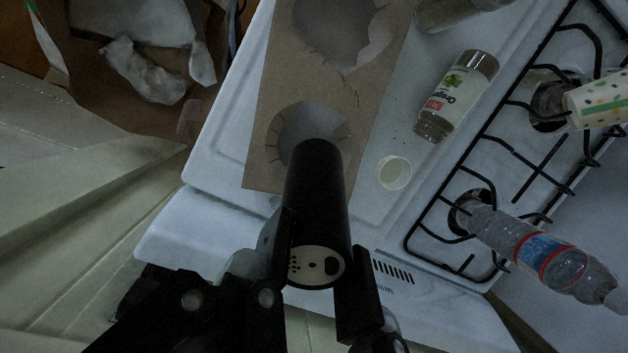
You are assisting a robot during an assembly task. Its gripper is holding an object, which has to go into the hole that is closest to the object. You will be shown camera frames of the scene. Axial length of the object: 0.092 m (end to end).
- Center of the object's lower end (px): [315, 161]
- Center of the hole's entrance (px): [311, 147]
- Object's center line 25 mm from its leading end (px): [315, 180]
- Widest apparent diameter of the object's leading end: 54 px
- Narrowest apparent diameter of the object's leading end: 46 px
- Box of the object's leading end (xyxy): [289, 137, 342, 183]
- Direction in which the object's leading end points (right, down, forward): [0.03, -0.56, 0.83]
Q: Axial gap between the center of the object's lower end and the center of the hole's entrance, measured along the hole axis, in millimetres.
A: Can't tell exactly from nearly end-on: about 32 to 55 mm. A look from the side would settle it.
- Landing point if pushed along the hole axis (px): [308, 150]
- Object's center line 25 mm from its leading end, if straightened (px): [321, 171]
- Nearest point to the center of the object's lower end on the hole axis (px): [318, 158]
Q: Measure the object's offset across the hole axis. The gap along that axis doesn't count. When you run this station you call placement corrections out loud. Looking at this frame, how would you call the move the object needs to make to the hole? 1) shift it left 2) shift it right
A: 2
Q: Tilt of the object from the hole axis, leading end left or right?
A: Right
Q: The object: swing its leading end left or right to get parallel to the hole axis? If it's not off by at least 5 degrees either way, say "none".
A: Left
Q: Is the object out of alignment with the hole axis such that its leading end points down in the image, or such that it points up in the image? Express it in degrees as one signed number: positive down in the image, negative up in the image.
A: -15
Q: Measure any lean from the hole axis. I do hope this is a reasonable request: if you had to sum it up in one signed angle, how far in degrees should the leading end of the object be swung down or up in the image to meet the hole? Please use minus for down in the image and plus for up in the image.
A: -15°
